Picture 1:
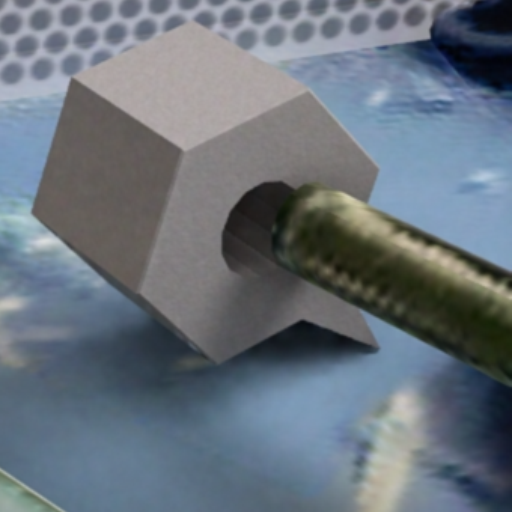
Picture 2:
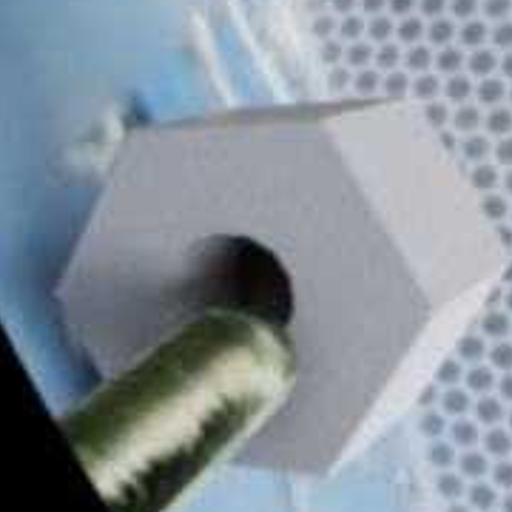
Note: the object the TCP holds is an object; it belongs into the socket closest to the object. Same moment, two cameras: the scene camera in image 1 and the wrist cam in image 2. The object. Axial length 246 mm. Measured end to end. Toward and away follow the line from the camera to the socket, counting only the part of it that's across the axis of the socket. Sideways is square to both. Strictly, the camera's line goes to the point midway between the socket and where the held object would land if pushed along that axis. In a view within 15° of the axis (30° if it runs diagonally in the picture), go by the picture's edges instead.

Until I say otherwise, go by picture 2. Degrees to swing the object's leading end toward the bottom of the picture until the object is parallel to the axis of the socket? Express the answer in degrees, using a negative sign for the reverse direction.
6

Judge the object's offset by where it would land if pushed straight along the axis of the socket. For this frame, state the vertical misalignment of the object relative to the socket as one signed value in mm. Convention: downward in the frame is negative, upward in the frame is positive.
-11.4 mm

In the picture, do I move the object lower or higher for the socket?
Move it higher in the picture.

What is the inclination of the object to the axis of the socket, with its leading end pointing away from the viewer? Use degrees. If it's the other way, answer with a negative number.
1
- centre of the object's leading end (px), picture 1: (303, 226)
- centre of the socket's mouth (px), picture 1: (262, 229)
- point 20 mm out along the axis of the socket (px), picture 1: (309, 261)
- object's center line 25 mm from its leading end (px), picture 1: (371, 260)
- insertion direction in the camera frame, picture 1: [-0.52, -0.39, 0.76]
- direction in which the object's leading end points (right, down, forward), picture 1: [-0.60, -0.33, 0.72]
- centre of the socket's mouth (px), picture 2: (224, 300)
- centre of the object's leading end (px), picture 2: (233, 360)
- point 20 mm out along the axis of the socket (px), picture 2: (178, 322)
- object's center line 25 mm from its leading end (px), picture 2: (184, 404)
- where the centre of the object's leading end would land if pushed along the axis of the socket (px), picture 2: (238, 357)
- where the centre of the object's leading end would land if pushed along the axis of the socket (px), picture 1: (298, 223)
